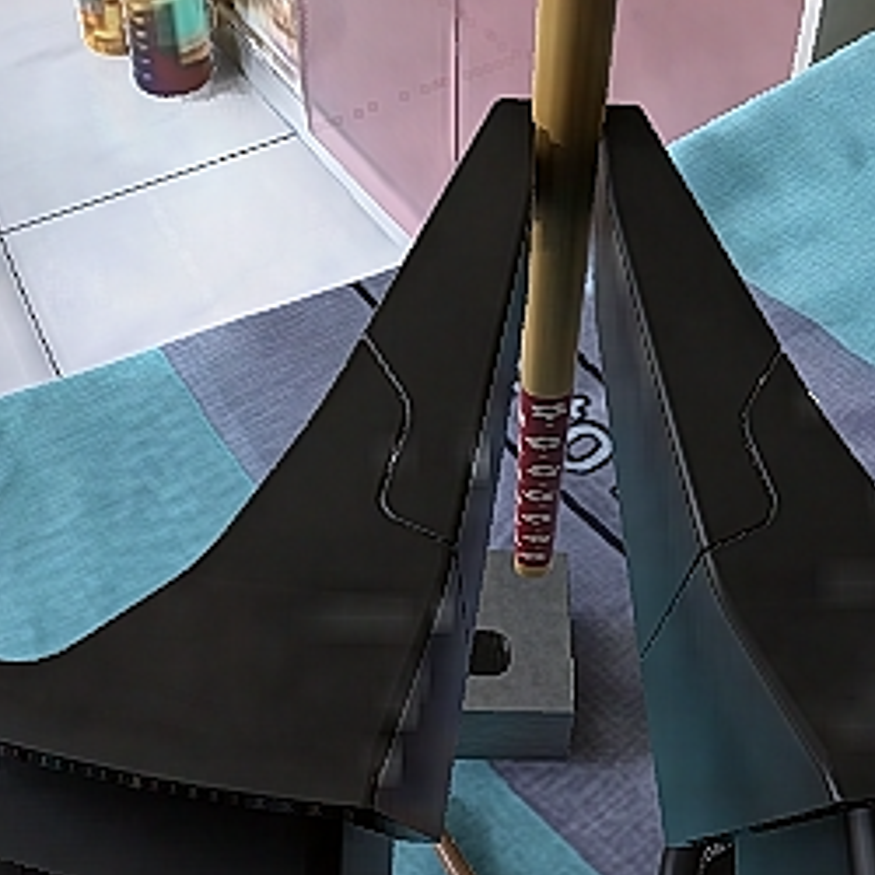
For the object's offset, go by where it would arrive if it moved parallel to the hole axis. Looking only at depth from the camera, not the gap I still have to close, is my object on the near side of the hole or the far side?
It's on the far side.

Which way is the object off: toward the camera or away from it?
Away from the camera, 13 mm.

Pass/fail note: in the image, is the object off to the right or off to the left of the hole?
Off to the right

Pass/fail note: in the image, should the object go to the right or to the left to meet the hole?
To the left

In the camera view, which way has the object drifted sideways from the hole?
To the right

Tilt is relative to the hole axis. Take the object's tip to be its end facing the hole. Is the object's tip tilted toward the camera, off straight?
No.

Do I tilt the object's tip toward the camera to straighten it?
Yes.
